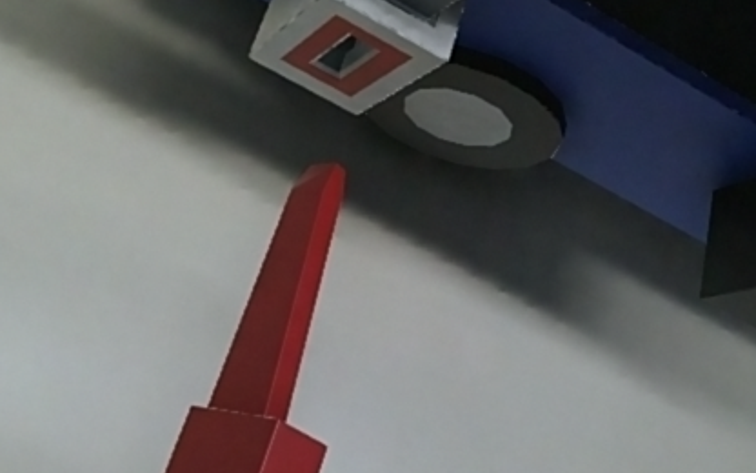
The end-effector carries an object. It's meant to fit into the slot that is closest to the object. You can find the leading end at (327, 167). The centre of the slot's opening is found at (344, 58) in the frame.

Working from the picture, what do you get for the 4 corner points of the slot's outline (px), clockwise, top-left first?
(312, 63), (350, 36), (377, 51), (338, 78)
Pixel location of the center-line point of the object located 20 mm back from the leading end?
(279, 295)
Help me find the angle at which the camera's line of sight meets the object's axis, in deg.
68
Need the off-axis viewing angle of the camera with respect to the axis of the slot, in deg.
61
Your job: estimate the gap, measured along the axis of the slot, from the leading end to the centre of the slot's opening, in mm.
19.6
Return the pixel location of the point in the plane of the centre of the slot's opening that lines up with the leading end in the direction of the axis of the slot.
(366, 57)
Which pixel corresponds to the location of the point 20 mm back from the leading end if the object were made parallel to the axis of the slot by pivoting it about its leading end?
(280, 295)
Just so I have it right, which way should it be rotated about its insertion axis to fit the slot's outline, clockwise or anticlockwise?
Anticlockwise
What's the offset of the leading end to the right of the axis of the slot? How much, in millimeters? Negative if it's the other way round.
3.3
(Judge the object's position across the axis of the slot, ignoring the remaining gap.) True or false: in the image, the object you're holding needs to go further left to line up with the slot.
True
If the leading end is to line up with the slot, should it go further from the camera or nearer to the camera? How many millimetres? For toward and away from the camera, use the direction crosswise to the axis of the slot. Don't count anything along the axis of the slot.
2.7 mm further
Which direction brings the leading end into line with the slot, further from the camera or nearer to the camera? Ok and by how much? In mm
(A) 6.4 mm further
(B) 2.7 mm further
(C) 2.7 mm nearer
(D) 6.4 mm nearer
B
